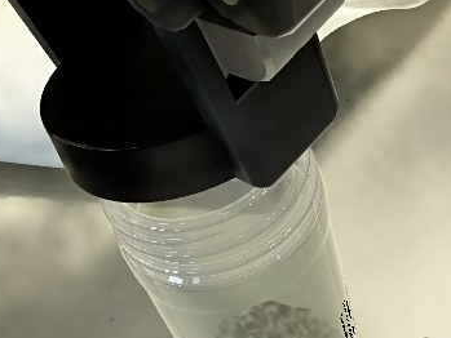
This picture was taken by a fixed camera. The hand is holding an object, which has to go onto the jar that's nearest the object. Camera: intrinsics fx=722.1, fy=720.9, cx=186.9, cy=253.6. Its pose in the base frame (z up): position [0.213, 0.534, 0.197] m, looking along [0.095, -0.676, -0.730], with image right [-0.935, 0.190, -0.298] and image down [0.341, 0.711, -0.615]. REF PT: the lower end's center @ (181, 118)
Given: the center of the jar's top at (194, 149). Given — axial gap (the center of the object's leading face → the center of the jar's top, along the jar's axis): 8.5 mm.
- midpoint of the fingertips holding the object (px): (200, 114)
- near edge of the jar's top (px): (222, 218)
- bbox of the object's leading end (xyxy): [64, 48, 306, 203]
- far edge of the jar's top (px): (171, 92)
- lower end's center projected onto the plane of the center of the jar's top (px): (193, 149)
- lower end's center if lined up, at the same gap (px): (182, 118)

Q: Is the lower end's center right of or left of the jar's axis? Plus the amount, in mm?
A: left, 0.2 mm

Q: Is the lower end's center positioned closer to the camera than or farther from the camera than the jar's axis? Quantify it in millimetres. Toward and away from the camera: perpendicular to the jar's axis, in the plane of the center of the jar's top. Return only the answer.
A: farther, 0.2 mm

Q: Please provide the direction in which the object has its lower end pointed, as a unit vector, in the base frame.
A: [0.03, 0.09, -1.00]

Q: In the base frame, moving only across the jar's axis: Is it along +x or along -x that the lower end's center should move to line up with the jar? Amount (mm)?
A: -x, 0.3 mm

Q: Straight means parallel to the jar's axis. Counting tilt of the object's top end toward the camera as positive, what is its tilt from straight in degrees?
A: -5°

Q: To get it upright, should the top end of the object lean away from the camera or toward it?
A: toward

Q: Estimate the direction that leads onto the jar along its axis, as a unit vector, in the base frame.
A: [0.00, 0.00, -1.00]
